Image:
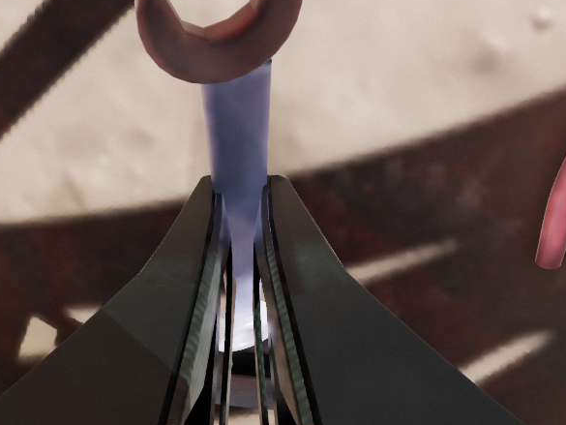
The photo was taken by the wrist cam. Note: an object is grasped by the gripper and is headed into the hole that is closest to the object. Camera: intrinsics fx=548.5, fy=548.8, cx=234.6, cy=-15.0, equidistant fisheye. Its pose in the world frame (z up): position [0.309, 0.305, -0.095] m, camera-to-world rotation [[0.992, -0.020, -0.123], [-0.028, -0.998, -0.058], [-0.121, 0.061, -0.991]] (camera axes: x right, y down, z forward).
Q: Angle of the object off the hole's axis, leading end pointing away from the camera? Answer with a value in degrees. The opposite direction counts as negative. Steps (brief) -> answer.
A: If it were straight, the object would be seen about 20° from end-on
It's seen about 20° from end-on
Its tail end leans 20 - 20 = 0°
=> 0
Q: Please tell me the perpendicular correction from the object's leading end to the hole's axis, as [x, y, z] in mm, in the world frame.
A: [4.3, 0.3, -1.0]
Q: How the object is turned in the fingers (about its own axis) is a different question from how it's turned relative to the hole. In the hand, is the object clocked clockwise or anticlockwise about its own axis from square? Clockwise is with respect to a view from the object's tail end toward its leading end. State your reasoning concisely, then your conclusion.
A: Across its leading end, its midline runs from [228, 343] to [260, 331]
Square in the fingers, that would run from [226, 338] to [261, 337]
So it's rolled about 21° anticlockwise
=> anticlockwise
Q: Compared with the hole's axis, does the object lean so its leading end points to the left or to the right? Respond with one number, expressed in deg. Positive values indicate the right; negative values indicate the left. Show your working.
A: Leading end at [244, 337]
50 mm back along its center line: [240, 257]
If it were straight, that would be at [242, 254]
The difference has a component of 2.3 px to the left
At about 4.93 px/mm, that's 2.3 / 4.93 = 0.5 mm
Its tail end leans asin(0.5 / 50) = 1° that way, so its leading end points to the right
=> 1
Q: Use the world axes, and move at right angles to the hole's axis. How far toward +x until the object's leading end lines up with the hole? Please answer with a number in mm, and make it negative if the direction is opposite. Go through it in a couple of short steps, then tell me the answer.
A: Move to the right ≈ 4.4 mm, along [1.00, -0.03, -0.08]
Move further from the camera ≈ 0.8 mm, along [-0.06, 0.49, -0.87]
x: 4.4 × 1.0 + 0.8 × -0.06 = 4.4 mm
=> 4.4
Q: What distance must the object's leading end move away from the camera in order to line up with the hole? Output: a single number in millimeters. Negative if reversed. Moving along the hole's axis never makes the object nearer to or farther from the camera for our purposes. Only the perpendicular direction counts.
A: 0.8
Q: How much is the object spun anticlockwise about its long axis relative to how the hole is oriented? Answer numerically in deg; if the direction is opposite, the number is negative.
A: 29
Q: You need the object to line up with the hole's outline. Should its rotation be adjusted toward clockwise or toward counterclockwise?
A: It should be adjusted toward clockwise.
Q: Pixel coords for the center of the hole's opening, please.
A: [258, 364]
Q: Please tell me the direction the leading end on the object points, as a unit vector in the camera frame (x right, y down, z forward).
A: [0.03, 0.83, 0.55]
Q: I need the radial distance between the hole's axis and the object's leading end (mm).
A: 4.5
